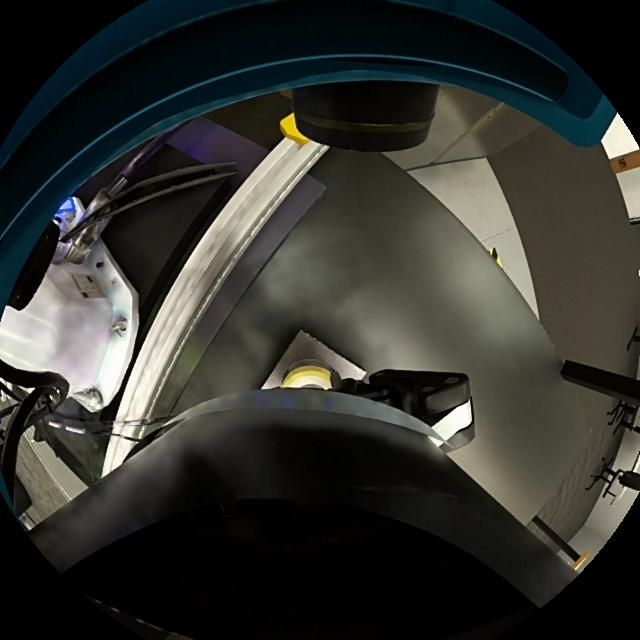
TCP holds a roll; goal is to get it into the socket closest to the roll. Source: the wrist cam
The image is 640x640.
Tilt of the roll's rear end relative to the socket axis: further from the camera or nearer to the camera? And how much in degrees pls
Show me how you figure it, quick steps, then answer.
If it were straight, the roll would be seen about 22° from end-on
It's seen about 20° from end-on
Its rear end leans 22 - 20 = 2° nearer to the camera, so its leading end points further from the camera
Final answer: 2 degrees nearer

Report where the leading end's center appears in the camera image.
x=311, y=391

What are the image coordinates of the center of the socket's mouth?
x=310, y=383

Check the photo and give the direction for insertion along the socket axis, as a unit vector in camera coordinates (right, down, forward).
[-0.10, -0.10, 0.99]

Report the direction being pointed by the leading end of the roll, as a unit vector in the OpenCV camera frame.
[-0.01, -0.07, 1.00]

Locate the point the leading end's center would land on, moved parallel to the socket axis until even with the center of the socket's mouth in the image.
x=310, y=384

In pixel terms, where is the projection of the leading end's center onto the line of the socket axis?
x=311, y=390
